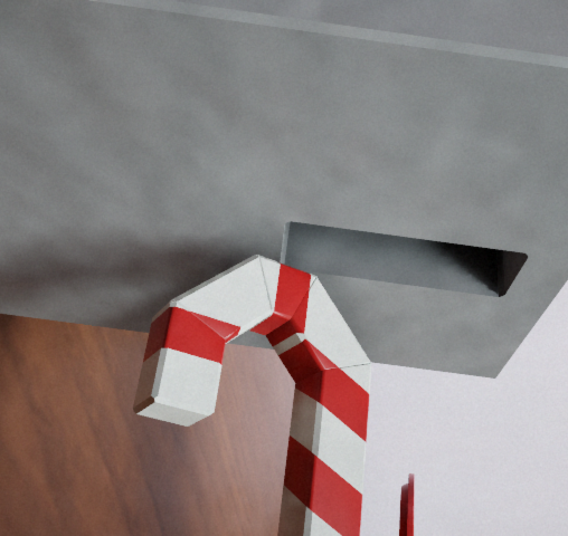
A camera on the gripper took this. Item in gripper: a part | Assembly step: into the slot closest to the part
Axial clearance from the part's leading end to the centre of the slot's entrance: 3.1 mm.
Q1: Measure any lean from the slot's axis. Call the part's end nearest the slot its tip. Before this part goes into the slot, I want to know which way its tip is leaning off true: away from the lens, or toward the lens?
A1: Toward the lens
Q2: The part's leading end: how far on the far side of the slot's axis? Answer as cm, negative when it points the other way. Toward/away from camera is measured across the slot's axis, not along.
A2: 0.03
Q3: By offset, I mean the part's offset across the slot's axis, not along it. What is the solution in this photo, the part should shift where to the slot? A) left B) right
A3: B
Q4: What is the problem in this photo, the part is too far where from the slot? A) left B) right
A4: A
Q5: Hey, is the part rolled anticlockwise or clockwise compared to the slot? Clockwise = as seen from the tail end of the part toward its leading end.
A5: clockwise
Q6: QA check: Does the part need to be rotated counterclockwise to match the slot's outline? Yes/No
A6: Yes
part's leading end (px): (274, 273)
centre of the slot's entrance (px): (399, 261)
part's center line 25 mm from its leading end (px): (244, 492)
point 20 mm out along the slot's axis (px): (393, 421)
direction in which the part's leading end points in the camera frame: [0.11, -0.88, 0.46]
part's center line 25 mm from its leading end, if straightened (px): (244, 486)
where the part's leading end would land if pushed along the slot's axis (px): (278, 251)
